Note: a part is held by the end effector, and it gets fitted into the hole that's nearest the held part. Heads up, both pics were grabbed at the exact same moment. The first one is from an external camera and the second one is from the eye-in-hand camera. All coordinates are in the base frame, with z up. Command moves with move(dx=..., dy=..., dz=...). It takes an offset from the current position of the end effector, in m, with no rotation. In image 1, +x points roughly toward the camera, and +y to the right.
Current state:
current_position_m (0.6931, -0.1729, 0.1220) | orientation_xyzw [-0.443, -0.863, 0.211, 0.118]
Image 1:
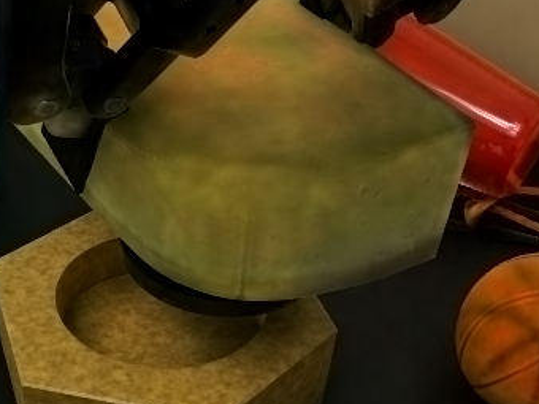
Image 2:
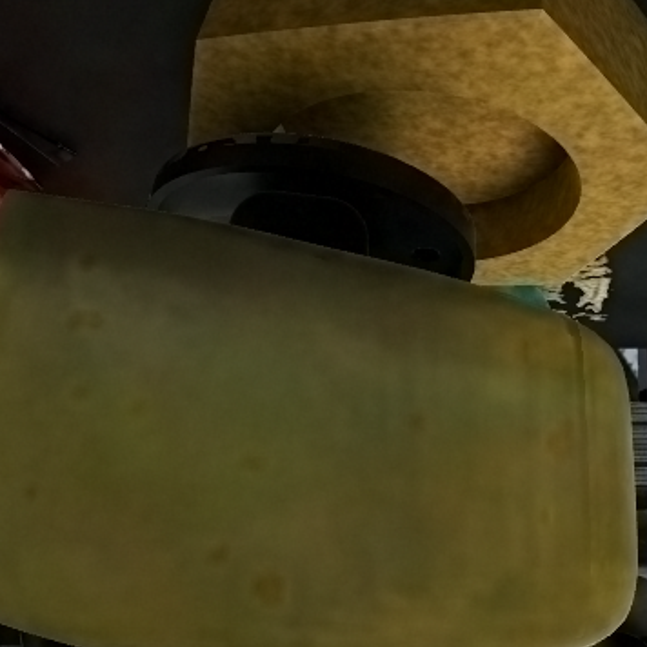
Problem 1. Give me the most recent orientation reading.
[-0.443, -0.863, 0.211, 0.118]

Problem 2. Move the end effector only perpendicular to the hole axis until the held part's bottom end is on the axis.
move(dx=0.0105, dy=-0.0192, dz=0.0000)
